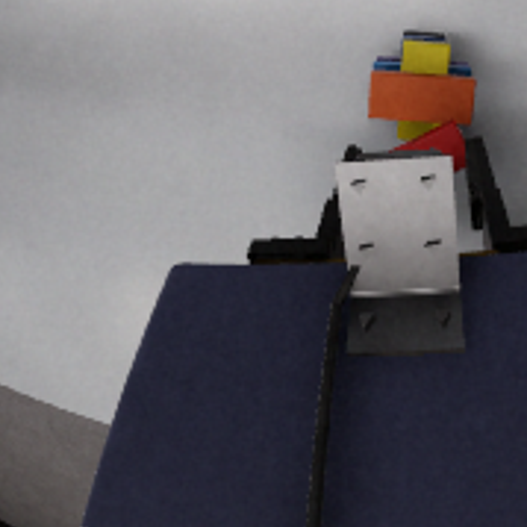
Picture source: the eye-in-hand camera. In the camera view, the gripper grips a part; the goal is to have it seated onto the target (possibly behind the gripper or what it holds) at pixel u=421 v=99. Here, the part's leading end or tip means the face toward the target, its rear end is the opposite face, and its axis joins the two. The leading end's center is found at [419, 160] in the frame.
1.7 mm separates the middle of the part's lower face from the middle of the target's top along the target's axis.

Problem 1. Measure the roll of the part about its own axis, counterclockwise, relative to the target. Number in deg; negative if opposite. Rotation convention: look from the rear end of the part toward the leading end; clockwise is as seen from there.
32.3
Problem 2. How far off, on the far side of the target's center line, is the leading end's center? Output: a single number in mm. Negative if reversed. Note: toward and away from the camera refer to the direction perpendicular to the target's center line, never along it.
26.1
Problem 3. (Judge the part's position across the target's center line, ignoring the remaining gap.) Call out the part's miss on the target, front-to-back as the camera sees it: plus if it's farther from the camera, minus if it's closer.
+26.1 mm
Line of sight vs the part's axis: 20.3°
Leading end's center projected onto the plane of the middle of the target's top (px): [419, 158]
